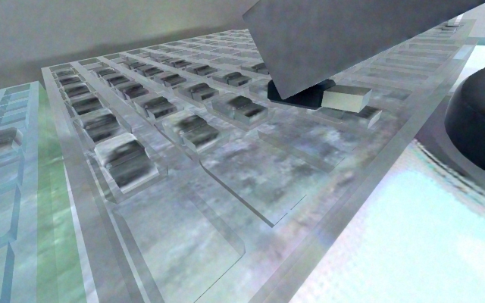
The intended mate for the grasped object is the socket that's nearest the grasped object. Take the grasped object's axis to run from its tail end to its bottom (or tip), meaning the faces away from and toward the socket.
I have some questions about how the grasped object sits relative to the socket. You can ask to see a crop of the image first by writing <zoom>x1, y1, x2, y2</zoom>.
<zoom>190, 30, 420, 260</zoom>
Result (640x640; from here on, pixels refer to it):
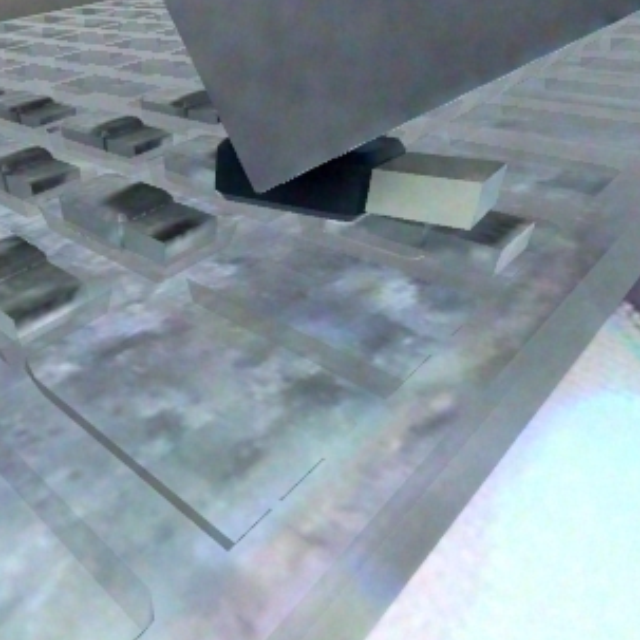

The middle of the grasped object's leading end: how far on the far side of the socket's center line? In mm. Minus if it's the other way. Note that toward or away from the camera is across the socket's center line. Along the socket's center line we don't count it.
-2.0

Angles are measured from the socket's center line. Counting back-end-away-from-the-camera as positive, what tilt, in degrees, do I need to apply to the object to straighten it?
-10 degrees

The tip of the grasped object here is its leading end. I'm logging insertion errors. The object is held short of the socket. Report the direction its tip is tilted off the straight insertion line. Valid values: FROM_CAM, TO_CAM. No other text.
TO_CAM

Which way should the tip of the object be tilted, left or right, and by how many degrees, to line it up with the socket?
Right, 2 degrees

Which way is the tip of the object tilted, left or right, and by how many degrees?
Left, 2 degrees

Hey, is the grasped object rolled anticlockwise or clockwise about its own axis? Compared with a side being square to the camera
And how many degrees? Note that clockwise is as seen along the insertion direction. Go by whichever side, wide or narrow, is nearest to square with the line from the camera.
Clockwise, 20 degrees

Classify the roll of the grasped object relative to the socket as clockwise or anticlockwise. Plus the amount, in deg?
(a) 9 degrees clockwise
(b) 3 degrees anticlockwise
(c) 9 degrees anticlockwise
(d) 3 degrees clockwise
c

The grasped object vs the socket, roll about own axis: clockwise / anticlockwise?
Anticlockwise

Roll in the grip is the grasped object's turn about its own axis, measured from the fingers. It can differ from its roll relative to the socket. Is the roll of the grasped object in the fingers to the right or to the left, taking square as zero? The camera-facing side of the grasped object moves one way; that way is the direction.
Left
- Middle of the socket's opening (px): [318, 286]
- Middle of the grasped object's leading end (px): [343, 206]
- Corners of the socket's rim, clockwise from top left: [176, 273], [262, 225], [484, 302], [403, 380]
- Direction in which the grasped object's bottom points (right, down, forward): [0.00, 0.88, 0.48]
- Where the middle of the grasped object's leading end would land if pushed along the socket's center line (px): [330, 295]
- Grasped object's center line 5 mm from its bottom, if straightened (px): [348, 164]
